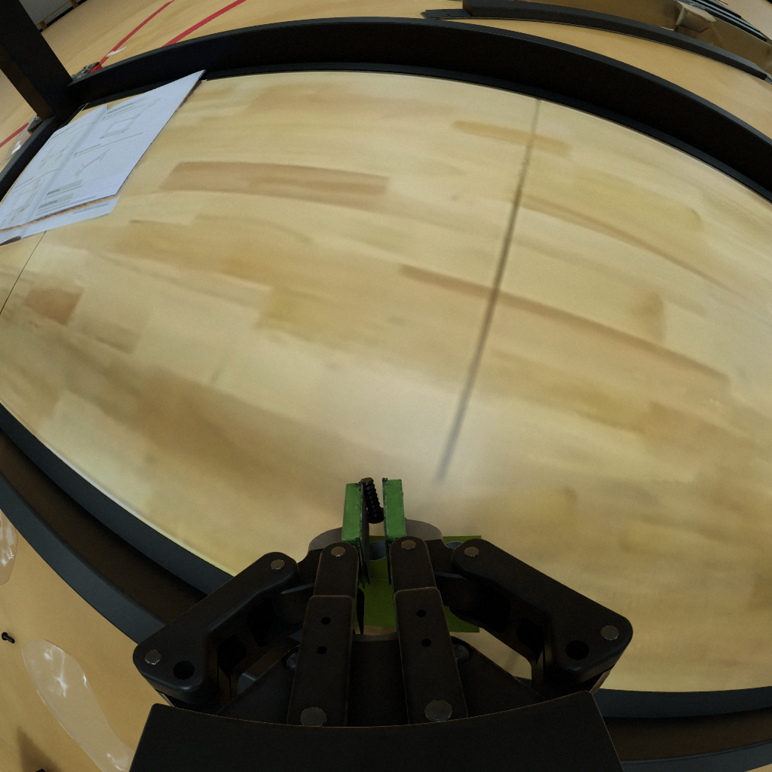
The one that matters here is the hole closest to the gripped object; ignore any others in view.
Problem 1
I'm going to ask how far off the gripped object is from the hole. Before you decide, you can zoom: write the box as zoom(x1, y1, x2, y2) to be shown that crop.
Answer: zoom(320, 460, 460, 600)
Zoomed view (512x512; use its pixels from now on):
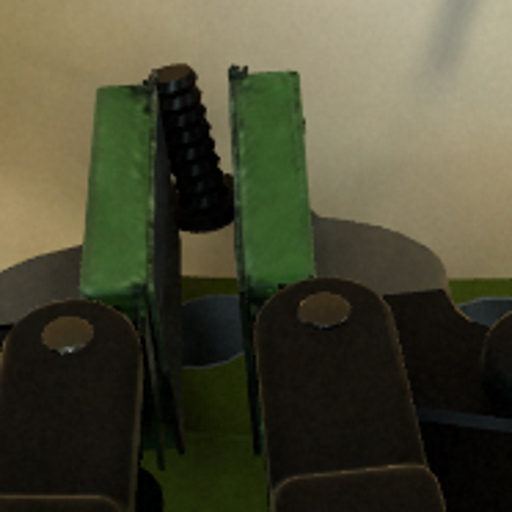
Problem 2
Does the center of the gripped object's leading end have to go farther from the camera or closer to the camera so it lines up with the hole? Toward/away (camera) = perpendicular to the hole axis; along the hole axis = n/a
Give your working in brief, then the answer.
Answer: Leading end at [210, 221], hole at [207, 330]
Gap along the axis ≈ 11.4 mm
Pushed straight in, it lands at [230, 295]
Its miss has a component of 27.8 px farther from the camera
Scale that way ≈ 5.05 px/mm
Offset = 27.8 / 5.05 = 5.5 mm
Answer: closer
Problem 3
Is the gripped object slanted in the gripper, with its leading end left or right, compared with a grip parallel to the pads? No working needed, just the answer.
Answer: right
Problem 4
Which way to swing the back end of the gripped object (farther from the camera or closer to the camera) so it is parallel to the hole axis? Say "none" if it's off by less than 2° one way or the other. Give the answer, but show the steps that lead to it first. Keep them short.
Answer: Leading end at [210, 221]
10 mm back along its center line: [189, 147]
If it were straight, that would be at [192, 151]
The difference has a component of 5.0 px farther from the camera
At about 4.5 px/mm, that's 5.0 / 4.5 = 1.1 mm
Its back end leans asin(1.1 / 10) = 6° that way, so its leading end points closer to the camera
Answer: closer
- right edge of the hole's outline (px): [260, 316]
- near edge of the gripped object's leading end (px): [216, 239]
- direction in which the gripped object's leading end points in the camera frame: [0.23, 0.96, 0.15]
